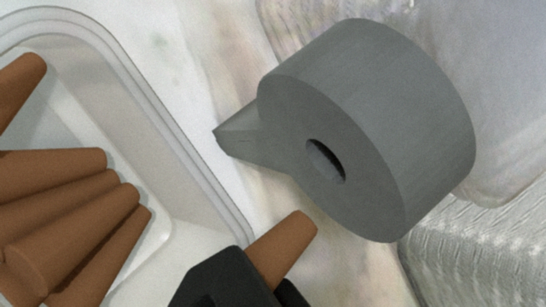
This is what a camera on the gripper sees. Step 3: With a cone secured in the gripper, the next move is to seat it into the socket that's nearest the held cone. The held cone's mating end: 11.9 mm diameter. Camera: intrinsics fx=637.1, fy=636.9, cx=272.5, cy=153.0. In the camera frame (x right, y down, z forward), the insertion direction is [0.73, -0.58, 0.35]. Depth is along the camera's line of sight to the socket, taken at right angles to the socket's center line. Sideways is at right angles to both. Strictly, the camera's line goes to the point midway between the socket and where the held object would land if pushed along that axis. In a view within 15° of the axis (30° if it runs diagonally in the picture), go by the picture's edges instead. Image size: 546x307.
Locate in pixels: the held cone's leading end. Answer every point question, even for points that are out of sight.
(308, 218)
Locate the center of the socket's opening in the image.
(325, 161)
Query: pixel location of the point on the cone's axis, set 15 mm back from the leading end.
(264, 263)
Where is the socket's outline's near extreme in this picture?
(333, 153)
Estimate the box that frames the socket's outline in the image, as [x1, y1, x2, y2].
[305, 138, 345, 184]
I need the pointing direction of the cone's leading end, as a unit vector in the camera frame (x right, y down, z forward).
[0.71, -0.69, 0.16]
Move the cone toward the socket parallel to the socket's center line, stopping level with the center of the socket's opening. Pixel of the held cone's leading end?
(349, 184)
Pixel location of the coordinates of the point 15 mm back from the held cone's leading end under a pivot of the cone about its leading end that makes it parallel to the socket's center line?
(262, 259)
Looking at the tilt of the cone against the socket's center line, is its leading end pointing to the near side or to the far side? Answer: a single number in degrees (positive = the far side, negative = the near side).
-12
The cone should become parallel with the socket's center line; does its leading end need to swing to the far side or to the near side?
Far side
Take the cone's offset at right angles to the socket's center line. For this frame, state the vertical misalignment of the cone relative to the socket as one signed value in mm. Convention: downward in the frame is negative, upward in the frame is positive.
-8.0 mm
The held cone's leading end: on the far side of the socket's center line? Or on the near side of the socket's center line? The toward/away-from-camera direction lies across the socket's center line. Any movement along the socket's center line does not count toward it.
Near side
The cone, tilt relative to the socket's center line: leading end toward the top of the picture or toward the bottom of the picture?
Up
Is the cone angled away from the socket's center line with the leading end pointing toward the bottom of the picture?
No
